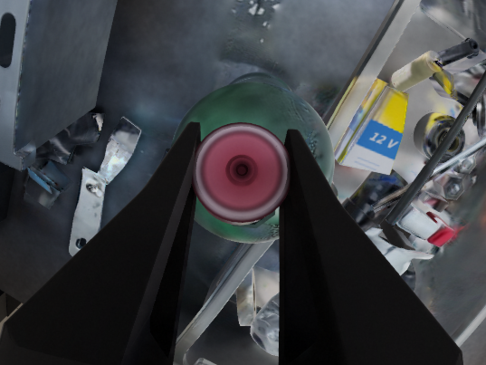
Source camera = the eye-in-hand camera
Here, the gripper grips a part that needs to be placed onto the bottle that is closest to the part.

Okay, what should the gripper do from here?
Tilt the part's rear end 26° to the far side, pivoting on its leading end. Move the part 3.3 mm right and 9.6 mm to the far side. Then guide it straight on.
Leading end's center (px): (239, 181)
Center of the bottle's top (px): (247, 201)
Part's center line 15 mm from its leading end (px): (241, 173)
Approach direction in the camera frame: [0.08, -0.11, 0.99]
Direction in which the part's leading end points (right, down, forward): [-0.01, 0.32, 0.95]
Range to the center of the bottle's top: 13.3 cm
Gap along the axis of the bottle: 10.8 mm
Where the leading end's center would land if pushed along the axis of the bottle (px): (241, 171)
